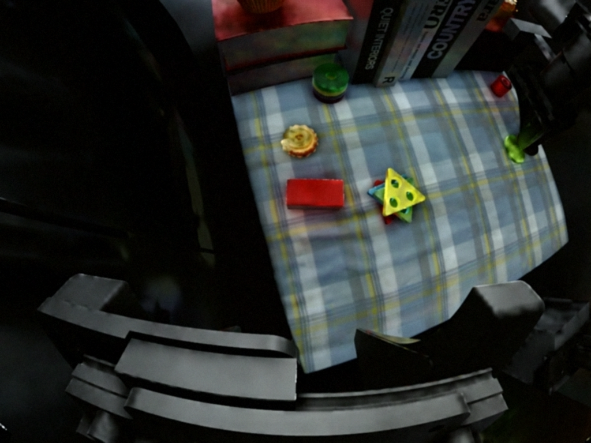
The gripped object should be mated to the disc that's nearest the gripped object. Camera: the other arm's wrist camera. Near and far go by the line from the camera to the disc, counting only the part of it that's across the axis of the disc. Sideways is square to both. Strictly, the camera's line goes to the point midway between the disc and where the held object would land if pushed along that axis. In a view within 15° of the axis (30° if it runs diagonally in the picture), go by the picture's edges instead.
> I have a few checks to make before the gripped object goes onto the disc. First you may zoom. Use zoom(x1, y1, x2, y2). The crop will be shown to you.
zoom(470, 90, 570, 190)
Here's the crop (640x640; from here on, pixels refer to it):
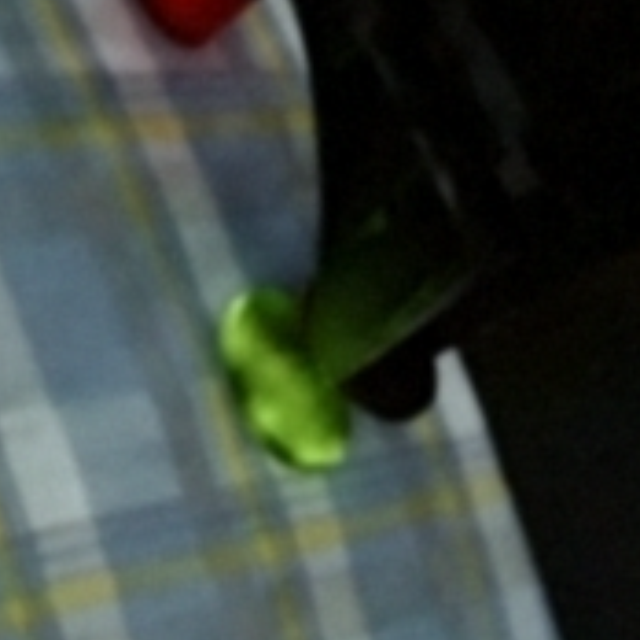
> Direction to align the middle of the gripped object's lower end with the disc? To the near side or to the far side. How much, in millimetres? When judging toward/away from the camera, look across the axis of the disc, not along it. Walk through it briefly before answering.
Leading end at (363, 350), disc at (295, 374)
Gap along the axis ≈ 6.8 mm
Pushed straight on, it lands at (347, 360)
Its miss has a component of 52.9 px to the far side
Scale that way ≈ 2.11 px/mm
Offset = 52.9 / 2.11 = 25.1 mm
Answer: 25.1 mm to the near side
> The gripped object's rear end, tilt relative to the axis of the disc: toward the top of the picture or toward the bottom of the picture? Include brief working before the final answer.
Leading end at (363, 350)
10 mm back along its center line: (384, 328)
If it were straight, that would be at (388, 336)
The difference has a component of 9.4 px toward the top of the picture
At about 4.07 px/mm, that's 9.4 / 4.07 = 2.3 mm
Its rear end leans asin(2.3 / 10) = 13° that way, so its leading end points toward the bottom of the picture
Answer: up
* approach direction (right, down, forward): [0.02, 0.14, 0.99]
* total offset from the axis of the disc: 25.3 mm
